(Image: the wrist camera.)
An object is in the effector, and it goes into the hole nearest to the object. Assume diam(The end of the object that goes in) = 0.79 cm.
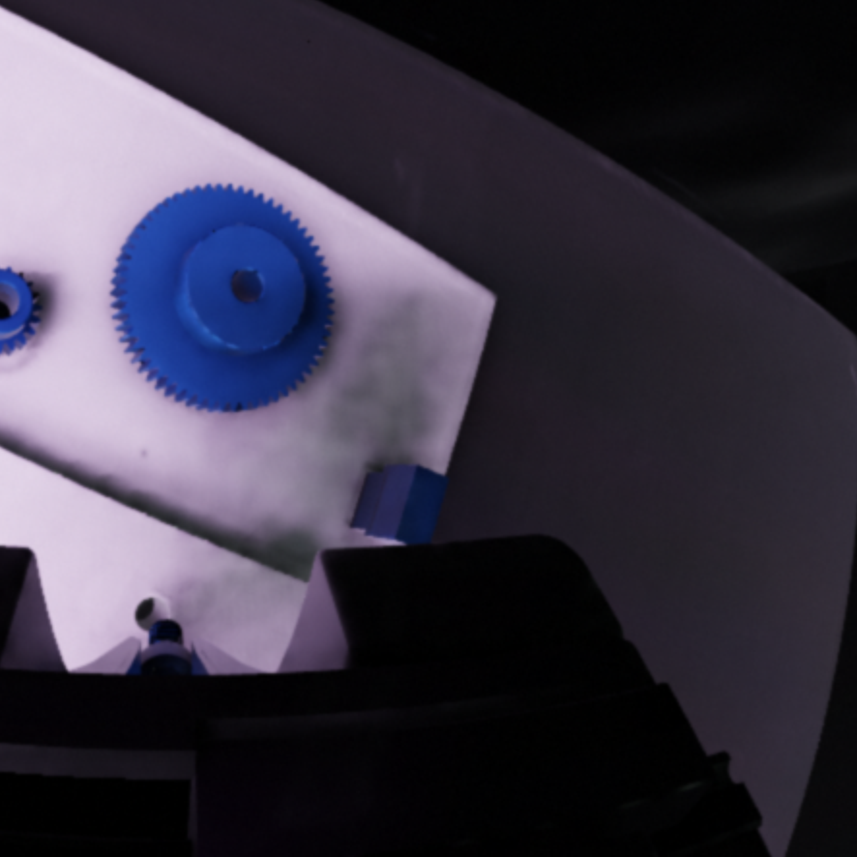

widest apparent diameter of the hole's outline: 35 px
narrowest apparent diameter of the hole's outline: 33 px
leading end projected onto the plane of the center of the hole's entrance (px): [155, 625]
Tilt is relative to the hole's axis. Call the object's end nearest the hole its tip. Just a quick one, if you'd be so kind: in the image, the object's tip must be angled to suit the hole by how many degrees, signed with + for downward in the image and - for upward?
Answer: +8°
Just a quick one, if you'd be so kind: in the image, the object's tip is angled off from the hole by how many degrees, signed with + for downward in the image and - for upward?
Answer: -8°
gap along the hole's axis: 9 mm
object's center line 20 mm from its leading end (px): [166, 666]
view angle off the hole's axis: 20°
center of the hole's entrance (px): [152, 614]
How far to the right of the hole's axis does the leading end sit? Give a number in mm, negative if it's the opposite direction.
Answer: 1
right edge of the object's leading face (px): [182, 634]
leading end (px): [165, 633]
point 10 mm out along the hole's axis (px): [164, 623]
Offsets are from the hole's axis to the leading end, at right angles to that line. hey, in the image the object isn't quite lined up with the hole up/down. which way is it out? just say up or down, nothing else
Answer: down
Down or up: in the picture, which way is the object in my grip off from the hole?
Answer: down
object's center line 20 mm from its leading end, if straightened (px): [193, 653]
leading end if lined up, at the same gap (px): [162, 622]
